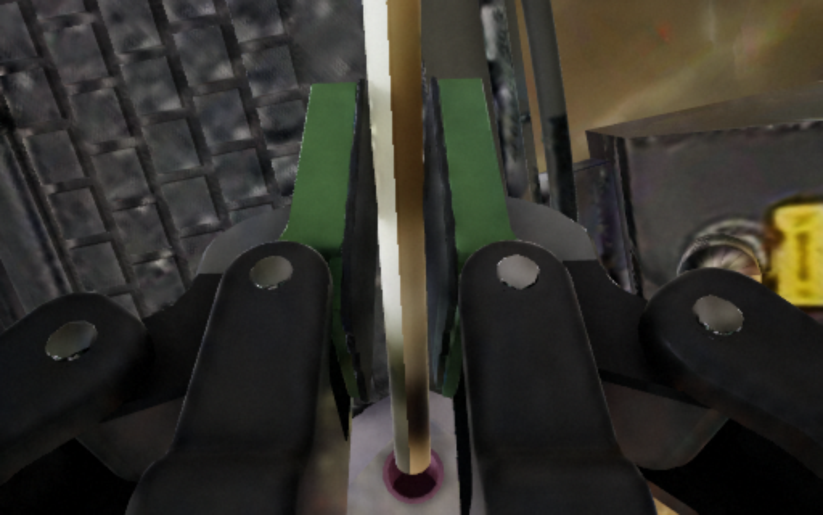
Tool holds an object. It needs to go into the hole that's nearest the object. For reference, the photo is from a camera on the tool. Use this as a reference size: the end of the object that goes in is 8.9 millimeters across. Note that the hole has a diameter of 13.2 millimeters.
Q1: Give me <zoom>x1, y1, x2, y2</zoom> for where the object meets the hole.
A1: <zoom>300, 305, 510, 515</zoom>
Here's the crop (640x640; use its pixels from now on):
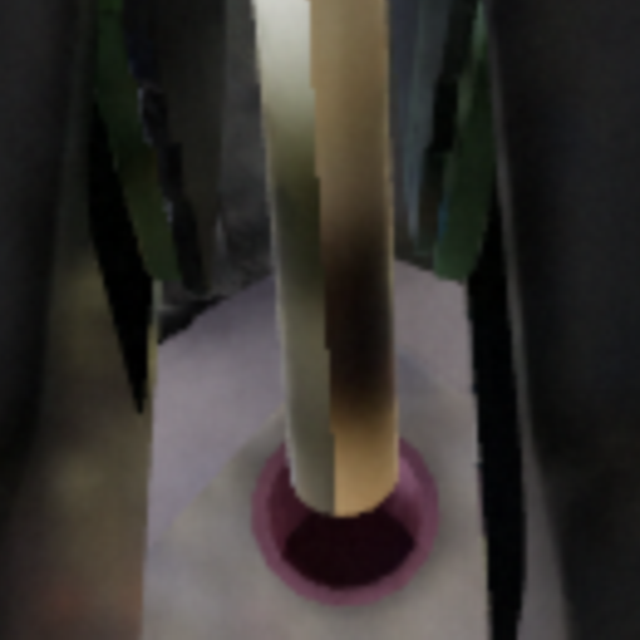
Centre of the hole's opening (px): [345, 508]
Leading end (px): [344, 470]
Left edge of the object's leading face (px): [289, 474]
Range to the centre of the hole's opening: 15.0 cm
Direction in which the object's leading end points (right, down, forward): [0.03, 0.87, 0.50]
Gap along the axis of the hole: 8 mm
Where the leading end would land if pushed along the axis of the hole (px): [347, 508]
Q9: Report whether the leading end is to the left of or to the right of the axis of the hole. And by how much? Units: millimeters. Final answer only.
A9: 0 mm
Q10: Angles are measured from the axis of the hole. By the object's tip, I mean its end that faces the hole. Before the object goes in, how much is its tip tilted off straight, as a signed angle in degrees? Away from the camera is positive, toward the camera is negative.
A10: -17°
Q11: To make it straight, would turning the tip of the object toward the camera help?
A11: No
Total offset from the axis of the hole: 0 mm
